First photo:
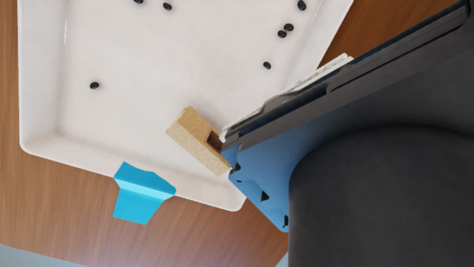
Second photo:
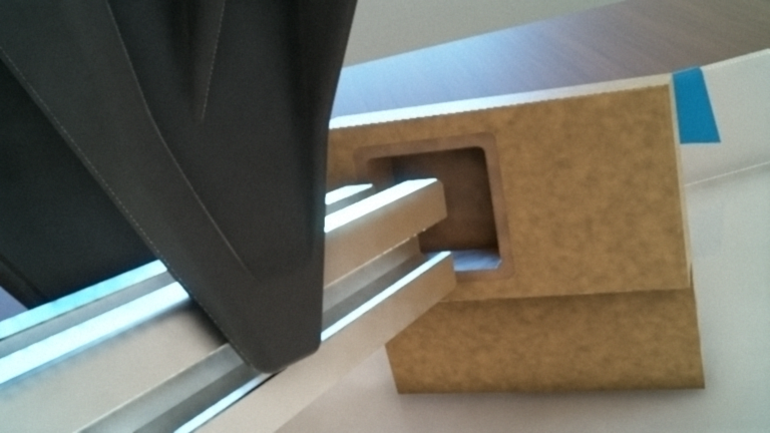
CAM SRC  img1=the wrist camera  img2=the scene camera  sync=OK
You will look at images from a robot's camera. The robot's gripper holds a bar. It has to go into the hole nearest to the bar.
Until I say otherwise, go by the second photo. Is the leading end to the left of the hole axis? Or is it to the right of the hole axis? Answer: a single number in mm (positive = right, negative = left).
-3.6
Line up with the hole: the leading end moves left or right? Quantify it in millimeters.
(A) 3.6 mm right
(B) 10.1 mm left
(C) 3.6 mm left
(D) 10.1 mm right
A
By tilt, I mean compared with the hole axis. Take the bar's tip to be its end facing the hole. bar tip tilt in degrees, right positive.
6
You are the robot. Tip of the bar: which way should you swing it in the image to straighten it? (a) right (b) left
b
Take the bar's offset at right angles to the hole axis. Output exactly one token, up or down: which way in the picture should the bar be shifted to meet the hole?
up
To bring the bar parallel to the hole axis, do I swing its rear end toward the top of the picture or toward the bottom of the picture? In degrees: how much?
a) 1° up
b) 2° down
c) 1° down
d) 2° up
b
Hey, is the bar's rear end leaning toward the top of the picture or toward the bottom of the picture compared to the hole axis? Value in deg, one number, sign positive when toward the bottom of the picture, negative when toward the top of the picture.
-2
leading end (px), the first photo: (227, 139)
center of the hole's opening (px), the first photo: (217, 143)
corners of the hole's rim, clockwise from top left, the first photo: (211, 129), (227, 144), (223, 157), (206, 141)
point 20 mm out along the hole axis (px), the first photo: (231, 132)
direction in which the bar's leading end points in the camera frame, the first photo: [-0.78, 0.45, 0.44]
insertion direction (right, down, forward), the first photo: [-0.73, 0.54, 0.42]
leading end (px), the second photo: (398, 237)
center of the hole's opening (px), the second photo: (432, 212)
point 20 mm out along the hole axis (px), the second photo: (400, 242)
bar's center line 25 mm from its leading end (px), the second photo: (334, 273)
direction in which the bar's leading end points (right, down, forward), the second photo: [0.41, -0.20, 0.89]
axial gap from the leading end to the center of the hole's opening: 10.0 mm
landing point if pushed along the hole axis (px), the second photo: (414, 223)
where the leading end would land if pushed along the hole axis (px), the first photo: (220, 144)
